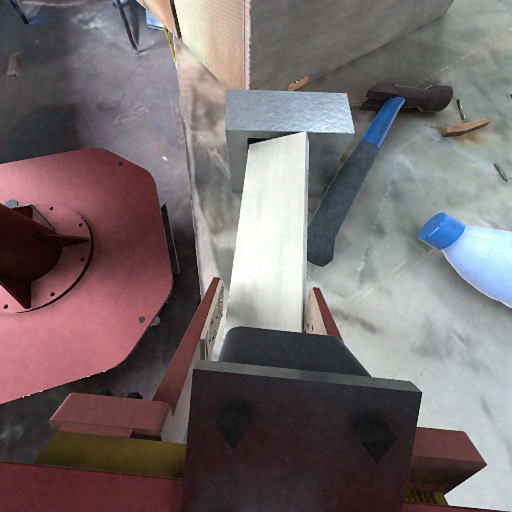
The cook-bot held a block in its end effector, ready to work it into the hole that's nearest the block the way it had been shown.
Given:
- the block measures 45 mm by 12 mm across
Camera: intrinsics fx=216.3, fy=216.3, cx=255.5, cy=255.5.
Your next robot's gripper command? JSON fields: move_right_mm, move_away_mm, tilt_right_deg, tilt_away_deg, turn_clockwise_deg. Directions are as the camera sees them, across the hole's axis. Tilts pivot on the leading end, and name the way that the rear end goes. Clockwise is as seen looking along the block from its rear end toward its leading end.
{"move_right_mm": -1.1, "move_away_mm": 5.1, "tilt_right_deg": 6, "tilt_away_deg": 1, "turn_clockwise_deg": 23}
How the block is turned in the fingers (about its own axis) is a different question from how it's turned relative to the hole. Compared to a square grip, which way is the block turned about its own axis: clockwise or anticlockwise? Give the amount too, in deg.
anticlockwise, 23 degrees
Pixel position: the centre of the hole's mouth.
[277, 146]
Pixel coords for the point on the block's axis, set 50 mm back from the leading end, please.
[274, 198]
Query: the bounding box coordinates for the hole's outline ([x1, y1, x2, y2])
[247, 137, 309, 154]
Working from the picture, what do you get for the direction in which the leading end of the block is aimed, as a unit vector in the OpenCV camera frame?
[0.09, -0.94, 0.32]
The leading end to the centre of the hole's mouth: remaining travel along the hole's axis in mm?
3 mm
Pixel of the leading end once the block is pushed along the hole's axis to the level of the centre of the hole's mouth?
[278, 141]
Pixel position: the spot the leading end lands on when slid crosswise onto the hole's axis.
[277, 149]
